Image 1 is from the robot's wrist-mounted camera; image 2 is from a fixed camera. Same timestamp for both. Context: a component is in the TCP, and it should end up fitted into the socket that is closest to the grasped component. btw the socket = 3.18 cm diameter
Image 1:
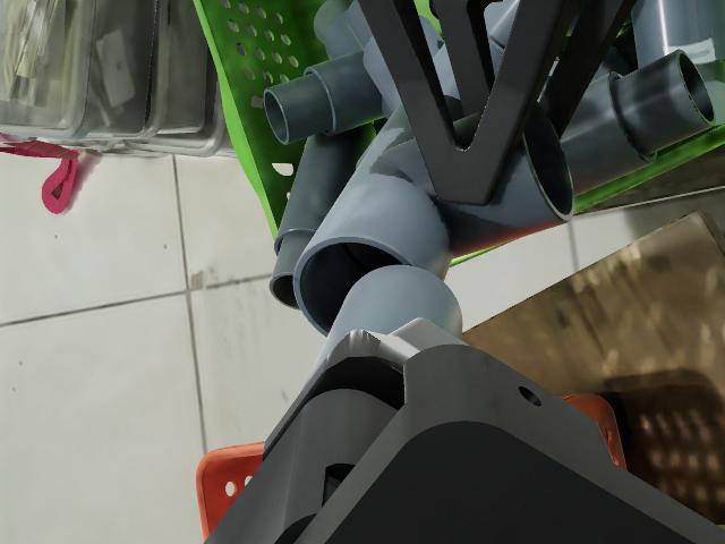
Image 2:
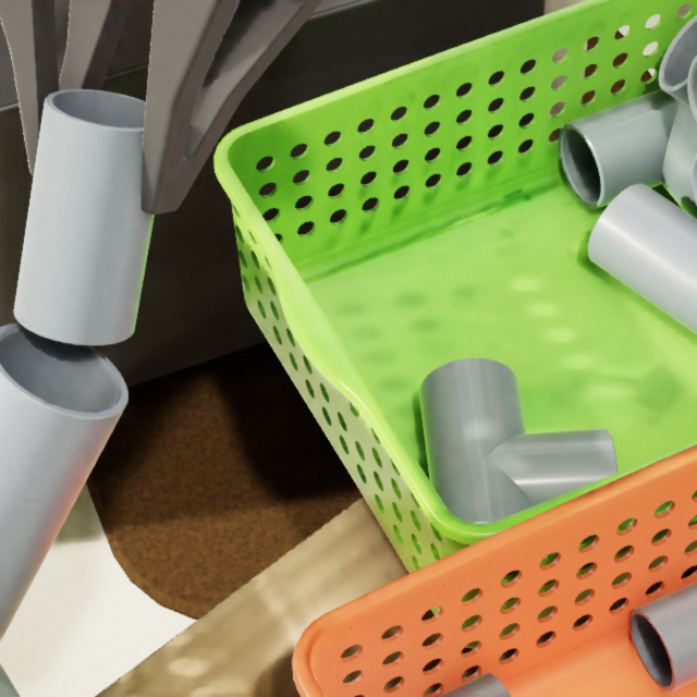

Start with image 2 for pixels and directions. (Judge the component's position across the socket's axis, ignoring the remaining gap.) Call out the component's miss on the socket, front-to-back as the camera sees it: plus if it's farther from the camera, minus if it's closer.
+12.8 mm

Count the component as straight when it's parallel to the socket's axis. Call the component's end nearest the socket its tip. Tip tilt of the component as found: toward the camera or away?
As found, the tip is tilted 5° toward the camera.

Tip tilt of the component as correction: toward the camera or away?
As correction, the tip should be tilted 5° away from the camera.

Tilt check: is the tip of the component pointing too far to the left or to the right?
right
